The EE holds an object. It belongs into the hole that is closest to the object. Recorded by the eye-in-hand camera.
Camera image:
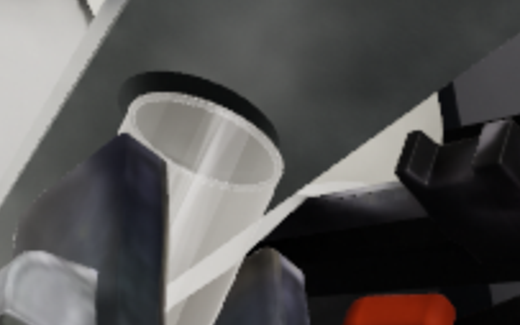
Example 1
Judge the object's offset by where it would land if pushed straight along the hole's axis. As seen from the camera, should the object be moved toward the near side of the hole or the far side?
far
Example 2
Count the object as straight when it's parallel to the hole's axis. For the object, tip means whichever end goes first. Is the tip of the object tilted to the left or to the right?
The tip is tilted to the right.
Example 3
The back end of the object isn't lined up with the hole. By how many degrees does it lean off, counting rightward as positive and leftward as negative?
-3°
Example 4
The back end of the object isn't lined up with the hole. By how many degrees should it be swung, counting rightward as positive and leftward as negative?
+3°
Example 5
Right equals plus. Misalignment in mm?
2.0 mm
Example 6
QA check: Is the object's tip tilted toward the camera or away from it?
The tip is tilted 3° toward the camera.
